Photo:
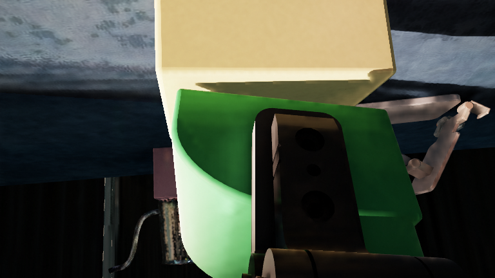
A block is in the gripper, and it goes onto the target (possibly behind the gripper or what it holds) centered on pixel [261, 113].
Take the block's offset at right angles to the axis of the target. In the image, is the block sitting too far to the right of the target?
Yes
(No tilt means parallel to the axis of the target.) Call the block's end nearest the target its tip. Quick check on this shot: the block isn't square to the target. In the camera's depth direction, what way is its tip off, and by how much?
Away from the camera, 24°
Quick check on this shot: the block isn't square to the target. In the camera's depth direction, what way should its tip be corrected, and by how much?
Toward the camera, 24°
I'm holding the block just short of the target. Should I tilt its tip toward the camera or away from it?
Toward the camera.
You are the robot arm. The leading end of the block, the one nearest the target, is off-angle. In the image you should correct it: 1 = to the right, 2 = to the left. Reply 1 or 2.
2
